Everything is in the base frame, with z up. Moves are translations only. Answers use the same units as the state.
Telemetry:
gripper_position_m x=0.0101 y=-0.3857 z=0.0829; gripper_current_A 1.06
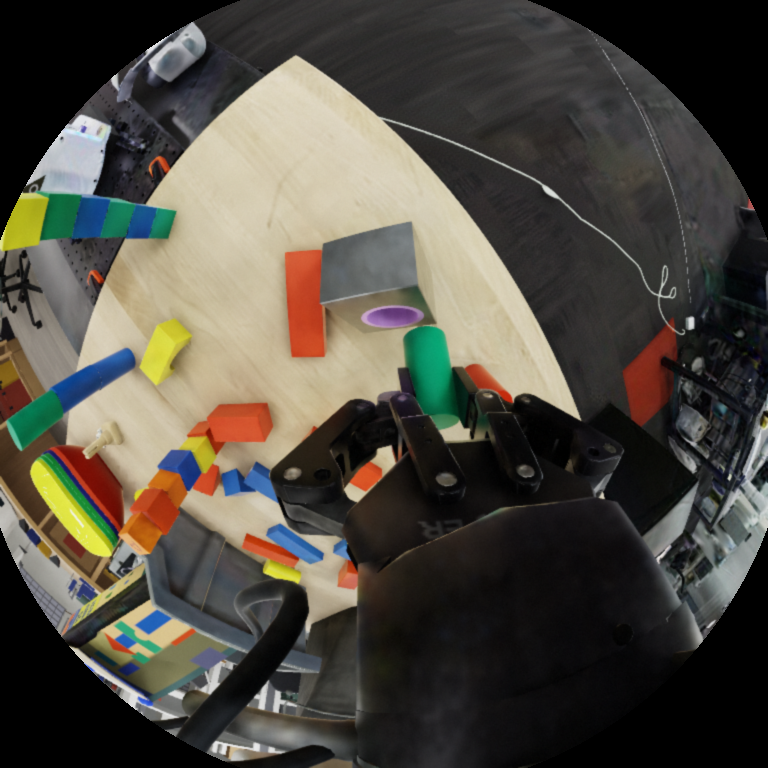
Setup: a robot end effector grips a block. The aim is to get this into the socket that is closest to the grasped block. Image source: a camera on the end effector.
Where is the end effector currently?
x=0.0101 y=-0.3857 z=0.0829

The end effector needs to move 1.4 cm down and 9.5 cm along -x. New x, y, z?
x=-0.0849 y=-0.3857 z=0.0689
